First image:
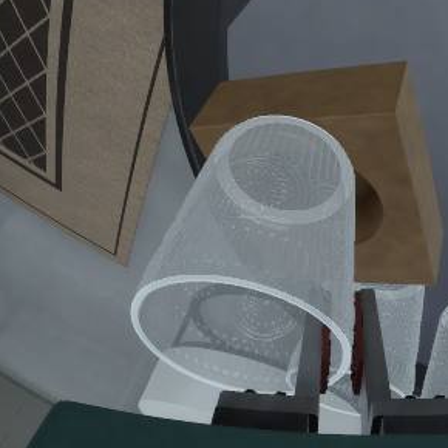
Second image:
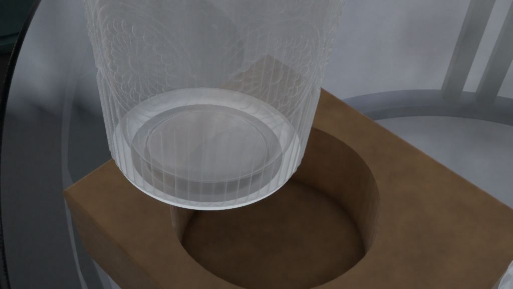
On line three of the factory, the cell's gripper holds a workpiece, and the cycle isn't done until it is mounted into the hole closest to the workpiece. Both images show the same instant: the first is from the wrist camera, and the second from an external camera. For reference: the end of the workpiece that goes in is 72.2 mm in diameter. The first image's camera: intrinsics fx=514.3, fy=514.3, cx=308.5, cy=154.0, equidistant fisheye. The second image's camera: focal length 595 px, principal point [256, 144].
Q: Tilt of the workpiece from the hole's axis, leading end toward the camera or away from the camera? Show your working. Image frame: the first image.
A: If it were straight, the workpiece would be seen about 49° from end-on
It's seen about 41° from end-on
Its back end leans 49 - 41 = 8° toward the camera, so its leading end points away from the camera
So: Away
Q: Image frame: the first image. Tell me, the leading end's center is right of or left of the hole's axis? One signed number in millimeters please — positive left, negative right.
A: +20.0
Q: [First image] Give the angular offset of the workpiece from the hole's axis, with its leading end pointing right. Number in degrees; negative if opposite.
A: -7
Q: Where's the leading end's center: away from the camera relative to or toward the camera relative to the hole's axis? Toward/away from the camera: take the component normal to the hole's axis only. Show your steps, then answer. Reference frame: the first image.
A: The first image: leading end at [283, 169], hole at [313, 204]
The second image: leading end at [207, 148], hole at [275, 196]
Let g be the gap along the axis, d the offset away from the first image's camera, and s the offset to the right in the first image
s ≈ -20.0 mm
In the first image it looks -10.5 mm out along the axis: 0.78 g + 0.62 d + 0.03 s = -10.5
In the second image it looks 15.6 mm out along the axis: 0.59 g - 0.77 d + 0.22 s = 15.6
Solving: g = 4.9 mm, d = -22.2 mm
So: Toward
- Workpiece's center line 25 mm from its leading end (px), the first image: [274, 205]
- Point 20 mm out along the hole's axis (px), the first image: [302, 234]
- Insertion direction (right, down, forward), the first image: [0.28, -0.67, 0.69]
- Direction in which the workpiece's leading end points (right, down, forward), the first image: [0.13, -0.62, 0.78]
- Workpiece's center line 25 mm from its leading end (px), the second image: [210, 91]
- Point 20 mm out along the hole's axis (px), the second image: [277, 159]
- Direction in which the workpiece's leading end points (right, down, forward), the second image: [-0.09, 0.77, 0.63]
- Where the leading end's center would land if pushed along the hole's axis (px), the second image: [208, 157]
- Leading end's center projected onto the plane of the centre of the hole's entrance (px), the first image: [287, 162]
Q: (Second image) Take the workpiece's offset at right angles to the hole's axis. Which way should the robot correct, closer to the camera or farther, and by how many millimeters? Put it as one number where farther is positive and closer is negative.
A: -18.2 mm
